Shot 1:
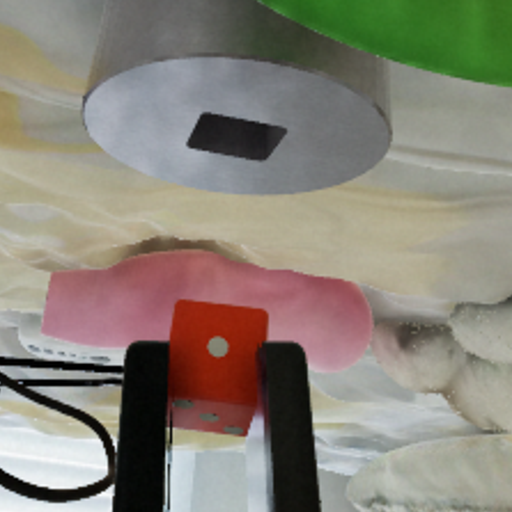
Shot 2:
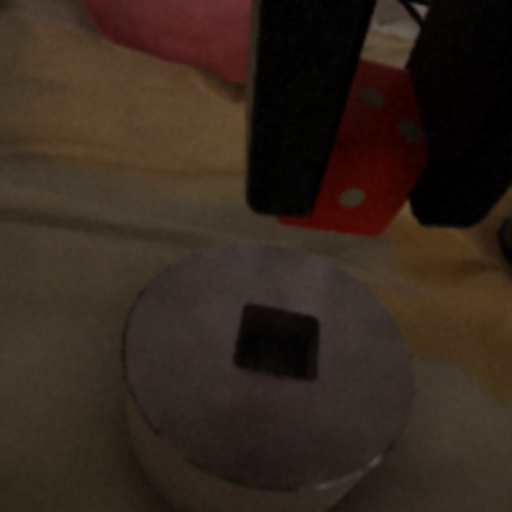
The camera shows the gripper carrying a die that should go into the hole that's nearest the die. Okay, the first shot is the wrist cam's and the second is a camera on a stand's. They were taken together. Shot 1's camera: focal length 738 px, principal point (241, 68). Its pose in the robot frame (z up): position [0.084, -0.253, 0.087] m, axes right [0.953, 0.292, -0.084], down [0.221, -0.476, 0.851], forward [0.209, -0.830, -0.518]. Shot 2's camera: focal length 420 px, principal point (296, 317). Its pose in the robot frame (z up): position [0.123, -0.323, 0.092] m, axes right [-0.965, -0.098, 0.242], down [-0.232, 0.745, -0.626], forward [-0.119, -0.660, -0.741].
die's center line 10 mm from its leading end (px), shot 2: (352, 136)
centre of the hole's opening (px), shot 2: (279, 340)

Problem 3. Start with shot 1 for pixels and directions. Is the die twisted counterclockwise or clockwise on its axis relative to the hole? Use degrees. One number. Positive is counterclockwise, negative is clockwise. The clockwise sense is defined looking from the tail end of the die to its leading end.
+10
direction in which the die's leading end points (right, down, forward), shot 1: [0.08, -0.70, 0.71]
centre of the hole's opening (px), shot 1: (235, 138)
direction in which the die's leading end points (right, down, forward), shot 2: [-0.28, 0.42, 0.86]
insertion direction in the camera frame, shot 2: [-0.24, 0.63, 0.74]
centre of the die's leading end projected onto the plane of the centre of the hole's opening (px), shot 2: (276, 331)
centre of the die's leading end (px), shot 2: (324, 191)
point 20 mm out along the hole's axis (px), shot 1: (225, 240)
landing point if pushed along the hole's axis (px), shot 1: (236, 143)
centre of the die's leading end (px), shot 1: (219, 322)

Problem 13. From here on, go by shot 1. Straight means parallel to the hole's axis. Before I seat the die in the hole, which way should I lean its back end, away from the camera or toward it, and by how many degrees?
Away from the camera, by 14 degrees.

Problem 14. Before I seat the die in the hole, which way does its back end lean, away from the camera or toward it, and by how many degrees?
Toward the camera, by 14 degrees.

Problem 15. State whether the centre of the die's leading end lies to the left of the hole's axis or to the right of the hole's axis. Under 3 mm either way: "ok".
ok

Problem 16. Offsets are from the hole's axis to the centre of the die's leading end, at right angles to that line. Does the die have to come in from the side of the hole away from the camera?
Yes

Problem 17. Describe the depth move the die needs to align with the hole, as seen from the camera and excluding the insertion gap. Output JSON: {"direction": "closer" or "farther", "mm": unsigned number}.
{"direction": "closer", "mm": 2.1}
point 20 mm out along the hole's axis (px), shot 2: (305, 268)
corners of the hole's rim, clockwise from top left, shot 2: (244, 301), (319, 317), (318, 383), (231, 367)
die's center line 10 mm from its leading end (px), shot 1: (213, 381)
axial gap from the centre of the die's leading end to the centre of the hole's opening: 33.4 mm
